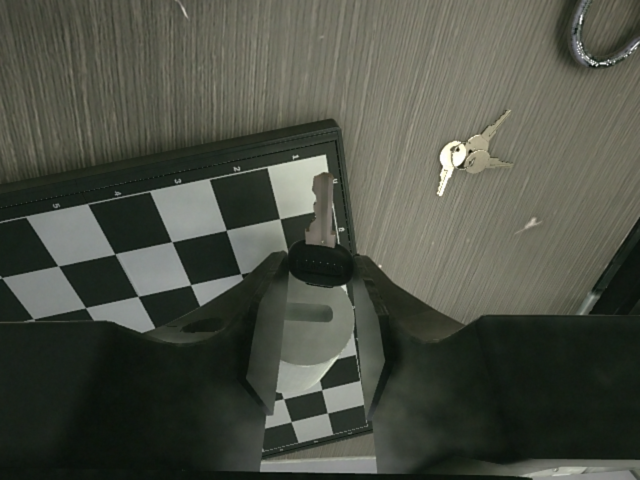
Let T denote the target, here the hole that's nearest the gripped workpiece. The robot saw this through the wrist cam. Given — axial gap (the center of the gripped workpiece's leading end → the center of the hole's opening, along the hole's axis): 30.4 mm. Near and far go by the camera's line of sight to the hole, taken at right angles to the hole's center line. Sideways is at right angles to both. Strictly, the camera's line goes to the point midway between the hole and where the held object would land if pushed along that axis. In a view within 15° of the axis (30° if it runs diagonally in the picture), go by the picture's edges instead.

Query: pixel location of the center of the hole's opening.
x=303, y=312

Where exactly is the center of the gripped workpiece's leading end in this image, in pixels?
x=320, y=281

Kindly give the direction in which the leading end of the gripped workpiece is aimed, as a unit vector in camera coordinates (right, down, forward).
[0.00, 0.59, 0.81]

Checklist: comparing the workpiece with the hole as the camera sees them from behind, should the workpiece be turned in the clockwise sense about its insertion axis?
No

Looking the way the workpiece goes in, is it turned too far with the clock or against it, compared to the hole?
With it

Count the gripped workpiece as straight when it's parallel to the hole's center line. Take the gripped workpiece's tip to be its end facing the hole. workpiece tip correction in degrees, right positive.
-12

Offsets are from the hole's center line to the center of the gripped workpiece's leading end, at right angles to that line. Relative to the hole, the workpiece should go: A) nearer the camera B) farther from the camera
A

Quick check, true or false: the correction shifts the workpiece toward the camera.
True

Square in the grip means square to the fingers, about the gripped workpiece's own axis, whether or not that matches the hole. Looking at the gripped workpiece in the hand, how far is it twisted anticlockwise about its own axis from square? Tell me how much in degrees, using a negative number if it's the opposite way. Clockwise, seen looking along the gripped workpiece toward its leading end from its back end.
-9

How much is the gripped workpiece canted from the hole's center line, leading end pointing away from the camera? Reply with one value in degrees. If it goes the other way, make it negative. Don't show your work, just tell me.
5

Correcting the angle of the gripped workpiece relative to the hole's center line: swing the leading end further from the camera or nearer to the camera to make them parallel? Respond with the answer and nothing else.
nearer
